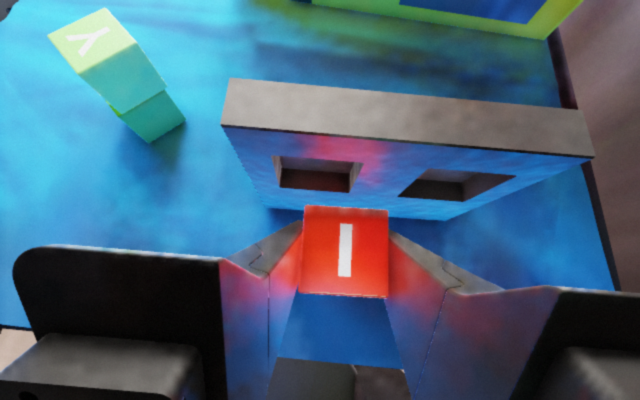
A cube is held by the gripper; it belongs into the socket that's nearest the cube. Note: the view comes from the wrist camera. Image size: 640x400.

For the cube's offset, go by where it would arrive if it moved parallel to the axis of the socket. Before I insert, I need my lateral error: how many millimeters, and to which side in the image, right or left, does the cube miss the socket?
11.9 mm, right
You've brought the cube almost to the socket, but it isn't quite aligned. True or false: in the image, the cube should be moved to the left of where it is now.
True
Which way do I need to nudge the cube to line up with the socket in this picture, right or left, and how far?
Left, 11.9 mm
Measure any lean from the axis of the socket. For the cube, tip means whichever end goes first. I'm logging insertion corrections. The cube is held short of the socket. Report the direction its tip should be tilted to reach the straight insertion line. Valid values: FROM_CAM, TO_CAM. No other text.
FROM_CAM
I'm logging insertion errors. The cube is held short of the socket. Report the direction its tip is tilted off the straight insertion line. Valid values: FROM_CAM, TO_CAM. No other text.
TO_CAM
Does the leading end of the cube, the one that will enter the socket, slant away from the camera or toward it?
toward
